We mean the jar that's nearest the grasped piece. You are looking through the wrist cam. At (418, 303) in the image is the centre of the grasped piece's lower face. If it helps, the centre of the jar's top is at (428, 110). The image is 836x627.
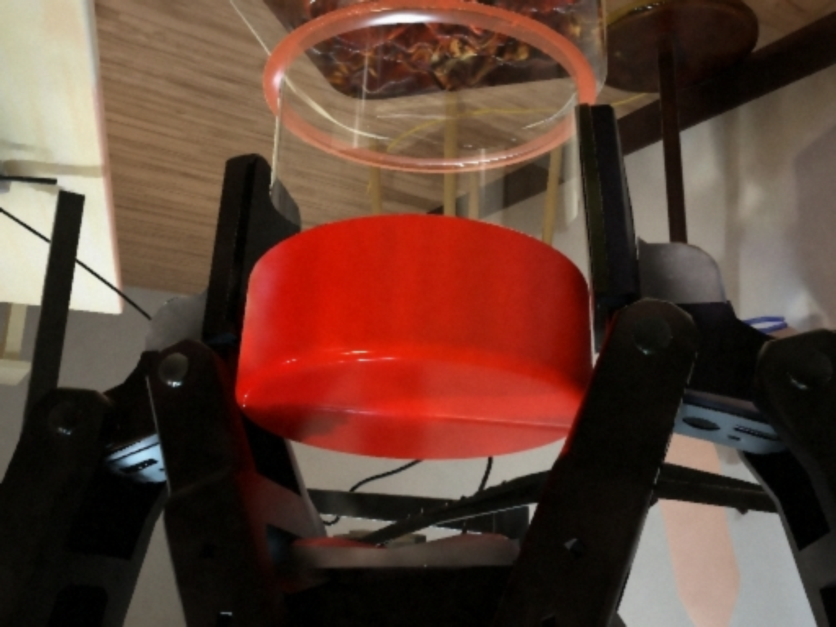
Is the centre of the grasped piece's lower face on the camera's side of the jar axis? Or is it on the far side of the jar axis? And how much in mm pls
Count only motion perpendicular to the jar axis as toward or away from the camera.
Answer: far side, 4.9 mm
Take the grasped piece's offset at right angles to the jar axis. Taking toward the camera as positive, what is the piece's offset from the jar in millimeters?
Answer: -4.9 mm
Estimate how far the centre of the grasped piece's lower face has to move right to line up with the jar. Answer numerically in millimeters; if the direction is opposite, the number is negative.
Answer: 0.5
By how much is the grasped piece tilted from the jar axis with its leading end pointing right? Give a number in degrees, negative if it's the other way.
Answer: 0
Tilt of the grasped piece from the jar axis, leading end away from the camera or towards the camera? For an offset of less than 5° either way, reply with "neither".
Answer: away
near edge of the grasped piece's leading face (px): (421, 211)
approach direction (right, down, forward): [0.04, -0.98, 0.21]
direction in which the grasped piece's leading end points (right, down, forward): [0.03, -0.91, 0.42]
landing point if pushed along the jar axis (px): (425, 124)
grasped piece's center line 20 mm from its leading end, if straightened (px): (413, 424)
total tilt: 13°
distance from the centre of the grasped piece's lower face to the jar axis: 4.9 mm
